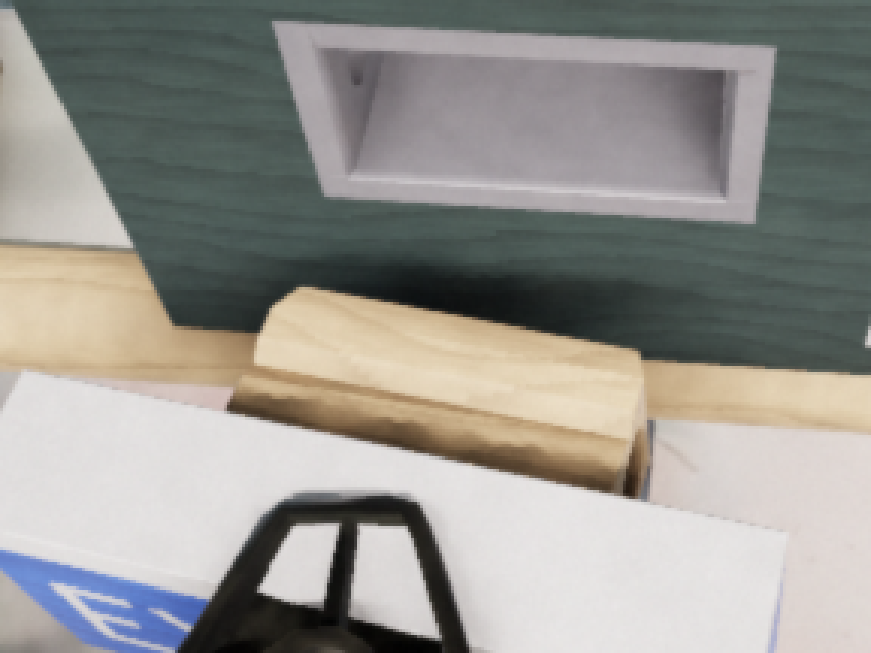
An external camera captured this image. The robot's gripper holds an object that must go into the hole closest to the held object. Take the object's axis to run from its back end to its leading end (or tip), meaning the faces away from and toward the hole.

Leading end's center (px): (476, 353)
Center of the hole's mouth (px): (529, 127)
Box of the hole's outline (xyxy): [318, 50, 733, 199]
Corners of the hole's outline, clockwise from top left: (318, 50), (733, 72), (722, 199), (351, 176)
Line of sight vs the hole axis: 49.6 degrees
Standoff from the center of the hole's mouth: 19.3 mm
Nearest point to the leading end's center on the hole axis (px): (505, 275)
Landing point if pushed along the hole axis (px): (500, 212)

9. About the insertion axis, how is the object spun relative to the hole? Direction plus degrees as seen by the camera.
CCW 2.5°

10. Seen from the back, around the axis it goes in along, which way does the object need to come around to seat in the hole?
Clockwise

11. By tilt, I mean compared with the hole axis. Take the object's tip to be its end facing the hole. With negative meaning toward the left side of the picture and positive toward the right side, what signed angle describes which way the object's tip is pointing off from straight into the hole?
+8.8°

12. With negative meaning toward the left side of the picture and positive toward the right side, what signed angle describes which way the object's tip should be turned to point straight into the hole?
-8.8°

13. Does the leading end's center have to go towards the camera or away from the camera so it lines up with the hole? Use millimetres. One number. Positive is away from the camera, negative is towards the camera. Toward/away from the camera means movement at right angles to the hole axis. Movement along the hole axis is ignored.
-15.8

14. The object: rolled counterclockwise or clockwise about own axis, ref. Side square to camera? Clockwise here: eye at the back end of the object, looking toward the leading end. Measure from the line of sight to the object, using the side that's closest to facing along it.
Counterclockwise

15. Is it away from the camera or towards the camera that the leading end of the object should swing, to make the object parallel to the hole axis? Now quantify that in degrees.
Away, 3.4 degrees

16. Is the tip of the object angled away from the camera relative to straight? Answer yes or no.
no
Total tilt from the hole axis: 9.4 degrees
